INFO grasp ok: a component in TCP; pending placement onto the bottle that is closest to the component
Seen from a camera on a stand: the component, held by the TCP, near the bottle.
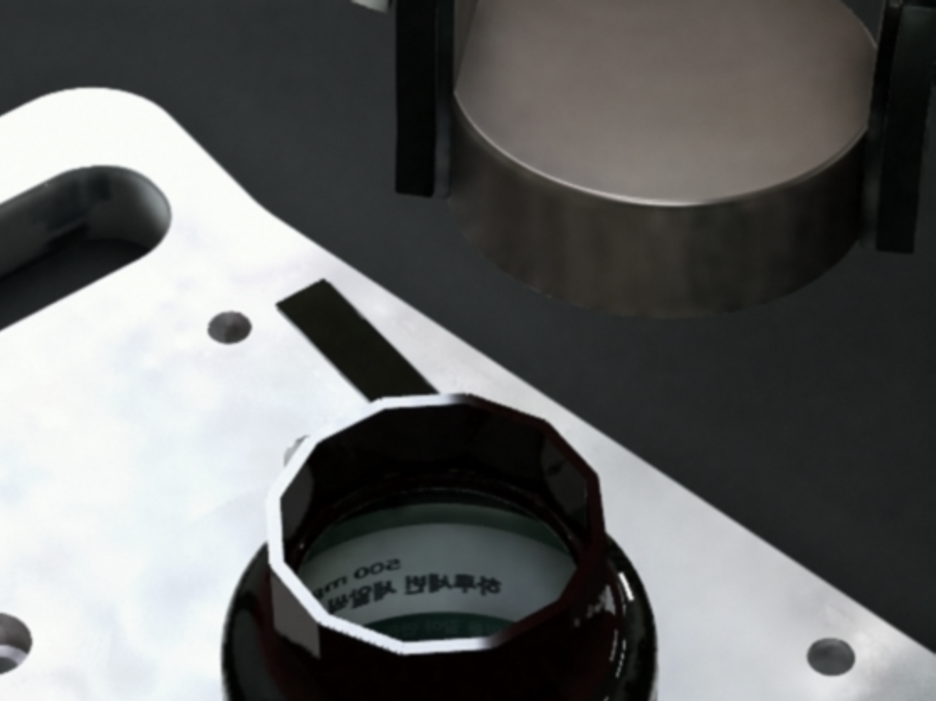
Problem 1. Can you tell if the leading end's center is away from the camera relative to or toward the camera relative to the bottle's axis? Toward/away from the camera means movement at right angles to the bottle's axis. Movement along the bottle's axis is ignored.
Away
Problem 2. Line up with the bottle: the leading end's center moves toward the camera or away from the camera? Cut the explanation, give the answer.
Toward
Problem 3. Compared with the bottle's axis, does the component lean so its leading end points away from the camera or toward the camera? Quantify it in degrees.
Toward, 6°
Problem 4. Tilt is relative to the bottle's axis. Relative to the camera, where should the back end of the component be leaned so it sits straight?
Toward the camera
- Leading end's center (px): (658, 180)
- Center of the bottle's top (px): (435, 519)
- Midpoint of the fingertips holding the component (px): (654, 193)
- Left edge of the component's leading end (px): (444, 176)
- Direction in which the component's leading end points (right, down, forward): [0.00, 0.75, 0.67]
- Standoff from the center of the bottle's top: 64.7 mm
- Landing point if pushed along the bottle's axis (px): (646, 510)
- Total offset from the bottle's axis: 29.4 mm
